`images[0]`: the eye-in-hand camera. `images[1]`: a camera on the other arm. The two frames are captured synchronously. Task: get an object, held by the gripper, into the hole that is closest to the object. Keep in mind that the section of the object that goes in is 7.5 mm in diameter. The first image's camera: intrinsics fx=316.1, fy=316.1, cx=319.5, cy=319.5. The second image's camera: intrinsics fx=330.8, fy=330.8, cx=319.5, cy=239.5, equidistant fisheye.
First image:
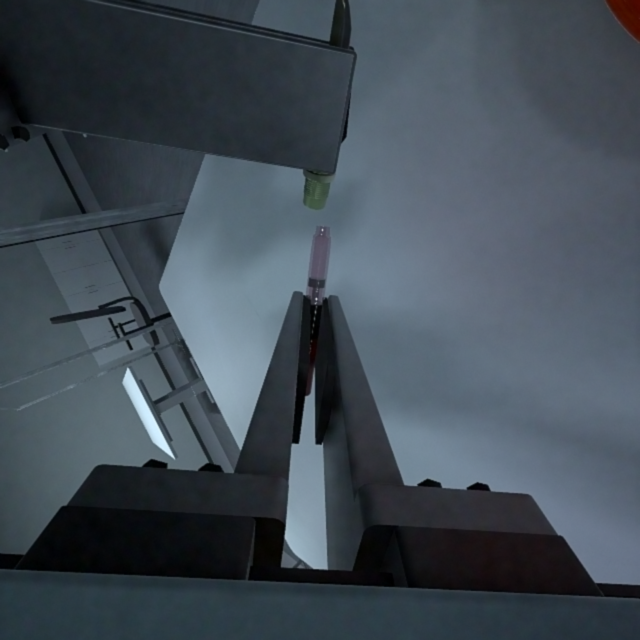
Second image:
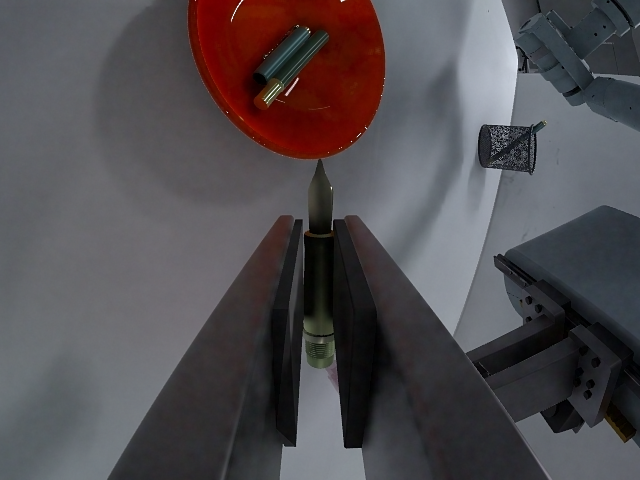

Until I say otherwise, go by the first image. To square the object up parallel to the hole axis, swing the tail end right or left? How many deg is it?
Left, 4°
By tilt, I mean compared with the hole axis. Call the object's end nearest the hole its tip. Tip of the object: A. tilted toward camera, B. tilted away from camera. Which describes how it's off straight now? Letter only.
B
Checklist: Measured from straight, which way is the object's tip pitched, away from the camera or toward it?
The tip is pitched 26° away from the camera.
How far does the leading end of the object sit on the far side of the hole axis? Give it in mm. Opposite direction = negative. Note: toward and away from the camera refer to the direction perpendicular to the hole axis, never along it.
-4
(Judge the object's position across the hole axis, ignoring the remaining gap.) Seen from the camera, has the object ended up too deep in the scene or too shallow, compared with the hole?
Too shallow
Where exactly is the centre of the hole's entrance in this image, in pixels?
(314, 204)
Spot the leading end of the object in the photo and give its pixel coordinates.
(323, 226)
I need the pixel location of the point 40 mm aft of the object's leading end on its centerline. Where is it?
(311, 326)
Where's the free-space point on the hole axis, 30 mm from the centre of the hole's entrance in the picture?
(303, 270)
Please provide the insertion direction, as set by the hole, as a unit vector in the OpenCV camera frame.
[0.17, -0.71, -0.69]
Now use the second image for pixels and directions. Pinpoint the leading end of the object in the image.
(332, 365)
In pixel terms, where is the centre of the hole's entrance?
(320, 361)
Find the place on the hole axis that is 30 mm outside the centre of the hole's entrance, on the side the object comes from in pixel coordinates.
(320, 424)
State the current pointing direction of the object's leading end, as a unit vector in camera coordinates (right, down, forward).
[-0.44, -0.84, -0.30]
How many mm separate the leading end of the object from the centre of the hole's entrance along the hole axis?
6 mm
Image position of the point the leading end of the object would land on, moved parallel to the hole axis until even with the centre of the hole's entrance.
(333, 352)
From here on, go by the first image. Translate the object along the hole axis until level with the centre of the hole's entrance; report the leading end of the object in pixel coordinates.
(326, 212)
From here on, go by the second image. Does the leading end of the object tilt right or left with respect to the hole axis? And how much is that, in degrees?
Left, 26°
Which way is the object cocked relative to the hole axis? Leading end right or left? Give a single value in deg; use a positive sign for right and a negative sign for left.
-26
